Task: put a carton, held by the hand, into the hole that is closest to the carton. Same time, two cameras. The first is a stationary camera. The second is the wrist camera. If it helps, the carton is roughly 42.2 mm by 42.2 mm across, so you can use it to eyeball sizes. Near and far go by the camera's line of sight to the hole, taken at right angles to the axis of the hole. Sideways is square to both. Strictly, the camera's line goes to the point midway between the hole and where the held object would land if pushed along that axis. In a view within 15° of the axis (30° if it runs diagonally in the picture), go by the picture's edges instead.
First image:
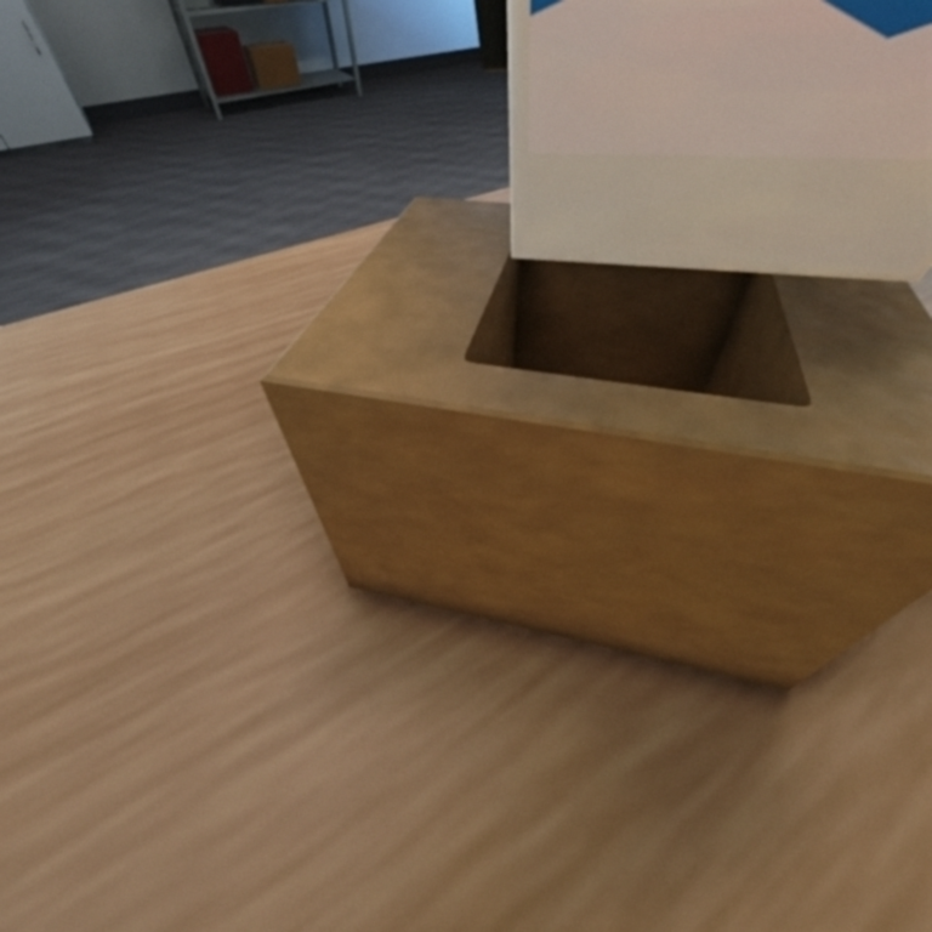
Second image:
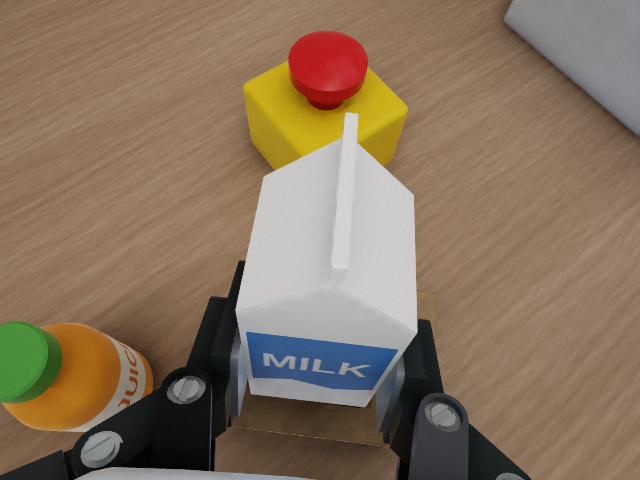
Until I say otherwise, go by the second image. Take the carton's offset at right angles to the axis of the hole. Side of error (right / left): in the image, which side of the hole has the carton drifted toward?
Left
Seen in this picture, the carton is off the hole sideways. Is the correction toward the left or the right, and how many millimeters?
Toward the right, 4.8 mm
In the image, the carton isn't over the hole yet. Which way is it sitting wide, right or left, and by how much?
Left, 4.8 mm
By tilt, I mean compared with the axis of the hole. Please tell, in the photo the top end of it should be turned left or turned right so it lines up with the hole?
left
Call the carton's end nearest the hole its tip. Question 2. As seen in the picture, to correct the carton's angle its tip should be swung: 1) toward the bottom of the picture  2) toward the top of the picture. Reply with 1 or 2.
2
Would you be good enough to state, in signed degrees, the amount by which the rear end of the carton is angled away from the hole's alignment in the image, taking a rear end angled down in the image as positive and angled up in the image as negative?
-9°
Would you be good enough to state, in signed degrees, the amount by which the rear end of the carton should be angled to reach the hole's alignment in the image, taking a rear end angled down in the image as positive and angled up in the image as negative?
+9°
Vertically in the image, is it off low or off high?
Low
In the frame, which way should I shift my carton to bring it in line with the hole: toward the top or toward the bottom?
top
